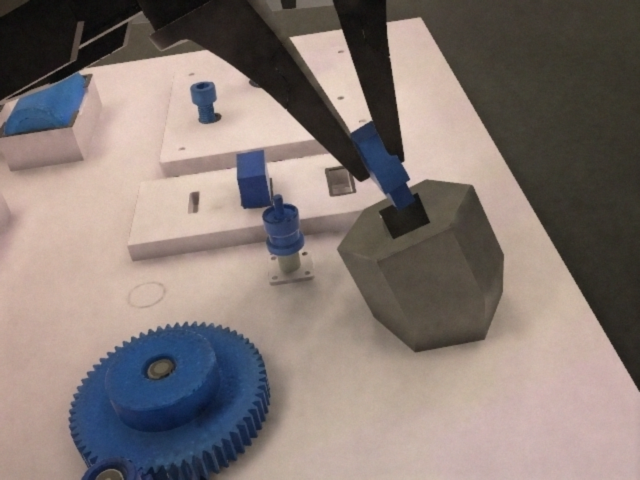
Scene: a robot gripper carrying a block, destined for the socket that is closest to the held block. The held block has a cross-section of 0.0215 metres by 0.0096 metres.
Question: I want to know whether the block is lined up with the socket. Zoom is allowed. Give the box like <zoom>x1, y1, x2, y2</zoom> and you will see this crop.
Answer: <zoom>310, 70, 510, 270</zoom>
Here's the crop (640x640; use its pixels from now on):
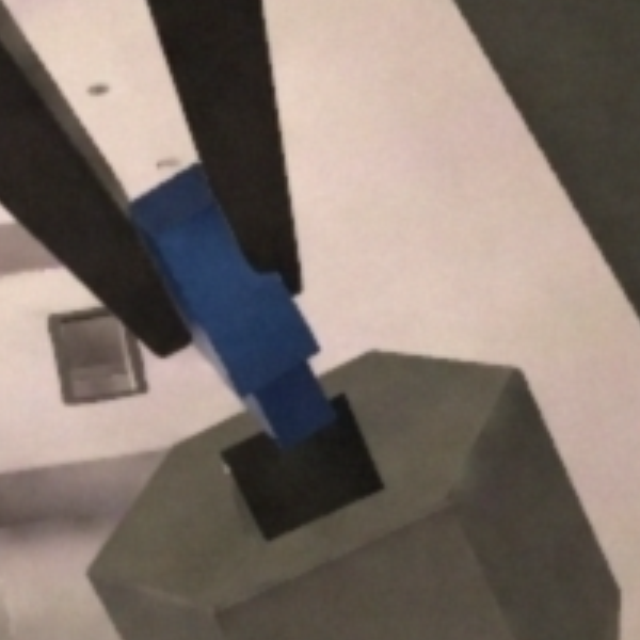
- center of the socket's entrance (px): (298, 469)
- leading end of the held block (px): (278, 399)
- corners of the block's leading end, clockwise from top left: (222, 381), (273, 349), (338, 418), (283, 452)
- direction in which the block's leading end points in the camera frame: [0.45, 0.72, 0.52]
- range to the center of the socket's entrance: 25.0 cm
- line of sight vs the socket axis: 66.3°
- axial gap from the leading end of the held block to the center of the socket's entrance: 5.9 mm
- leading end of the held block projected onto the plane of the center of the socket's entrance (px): (301, 445)
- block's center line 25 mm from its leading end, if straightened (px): (177, 195)

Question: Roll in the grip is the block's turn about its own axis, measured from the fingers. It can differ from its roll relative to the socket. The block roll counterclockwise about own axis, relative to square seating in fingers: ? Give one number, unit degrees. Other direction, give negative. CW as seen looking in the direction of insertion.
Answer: 10.1

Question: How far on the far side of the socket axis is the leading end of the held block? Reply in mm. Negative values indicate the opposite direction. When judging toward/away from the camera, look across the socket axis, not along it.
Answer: 5.3

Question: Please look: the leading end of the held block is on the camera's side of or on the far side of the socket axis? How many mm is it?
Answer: far side, 5.3 mm

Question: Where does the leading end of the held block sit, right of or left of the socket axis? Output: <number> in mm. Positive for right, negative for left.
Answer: 1.4

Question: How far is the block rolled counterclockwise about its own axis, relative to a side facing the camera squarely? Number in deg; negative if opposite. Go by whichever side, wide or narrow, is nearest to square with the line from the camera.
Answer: 7.5

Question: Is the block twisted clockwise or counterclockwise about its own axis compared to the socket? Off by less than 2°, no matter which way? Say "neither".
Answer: counterclockwise

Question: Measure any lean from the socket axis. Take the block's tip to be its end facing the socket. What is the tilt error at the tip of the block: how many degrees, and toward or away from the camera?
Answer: 9.5° away from the camera

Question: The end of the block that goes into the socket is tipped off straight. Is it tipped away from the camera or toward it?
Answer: away
